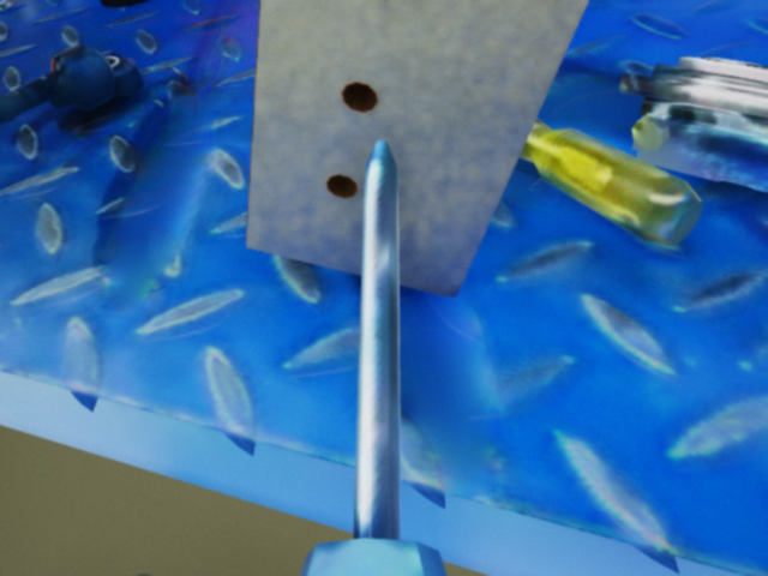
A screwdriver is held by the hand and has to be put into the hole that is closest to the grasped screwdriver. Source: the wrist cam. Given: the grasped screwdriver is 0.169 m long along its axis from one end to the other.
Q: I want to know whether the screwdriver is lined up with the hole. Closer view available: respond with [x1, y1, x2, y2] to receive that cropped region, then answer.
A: [270, 50, 540, 320]
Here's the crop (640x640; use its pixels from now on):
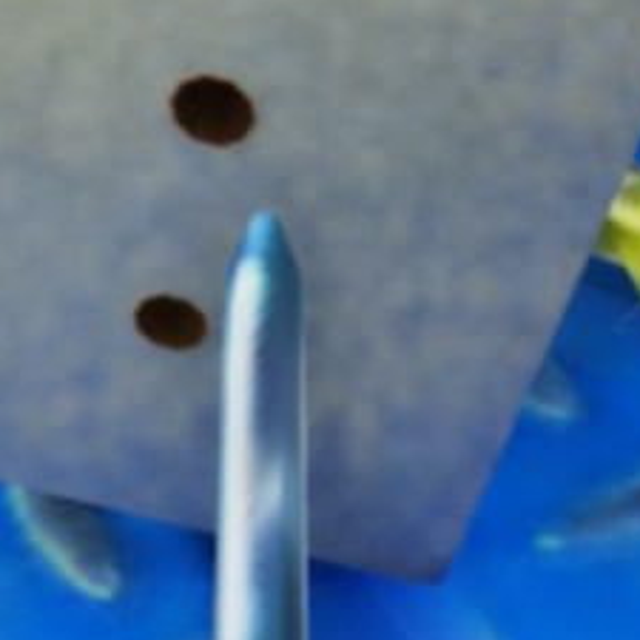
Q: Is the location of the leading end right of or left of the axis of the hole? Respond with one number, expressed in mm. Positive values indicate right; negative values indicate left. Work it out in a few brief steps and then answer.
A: Leading end at [264, 221], hole at [212, 111]
Gap along the axis ≈ 18.2 mm
Pushed straight in, it lands at [295, 98]
Its miss has a component of 75.7 px right
Scale that way ≈ 11.6 px/mm
Offset = 75.7 / 11.6 = 6.5 mm
Answer: 6.5
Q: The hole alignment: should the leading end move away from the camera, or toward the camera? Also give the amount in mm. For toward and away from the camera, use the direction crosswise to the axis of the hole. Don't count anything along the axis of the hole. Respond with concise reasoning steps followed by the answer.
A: Leading end at [264, 221], hole at [212, 111]
Gap along the axis ≈ 18.2 mm
Pushed straight in, it lands at [295, 98]
Its miss has a component of 36.7 px toward the camera
Scale that way ≈ 10.21 px/mm
Offset = 36.7 / 10.21 = 3.6 mm
Answer: Away, 3.6 mm
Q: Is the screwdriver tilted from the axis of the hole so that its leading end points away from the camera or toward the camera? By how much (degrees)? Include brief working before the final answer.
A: If it were straight, the screwdriver would be seen about 36° from end-on
It's seen about 44° from end-on
Its rear end leans 44 - 36 = 8° away from the camera, so its leading end points toward the camera
Answer: Toward, 8°
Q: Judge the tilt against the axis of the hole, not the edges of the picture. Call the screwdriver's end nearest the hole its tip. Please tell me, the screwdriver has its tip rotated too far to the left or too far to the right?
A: Too far to the left.
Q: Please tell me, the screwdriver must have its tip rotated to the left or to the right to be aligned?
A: To the right.
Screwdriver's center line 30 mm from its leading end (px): [263, 539]
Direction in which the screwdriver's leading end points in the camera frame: [0.00, -0.83, 0.55]
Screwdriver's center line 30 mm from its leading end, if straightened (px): [198, 489]
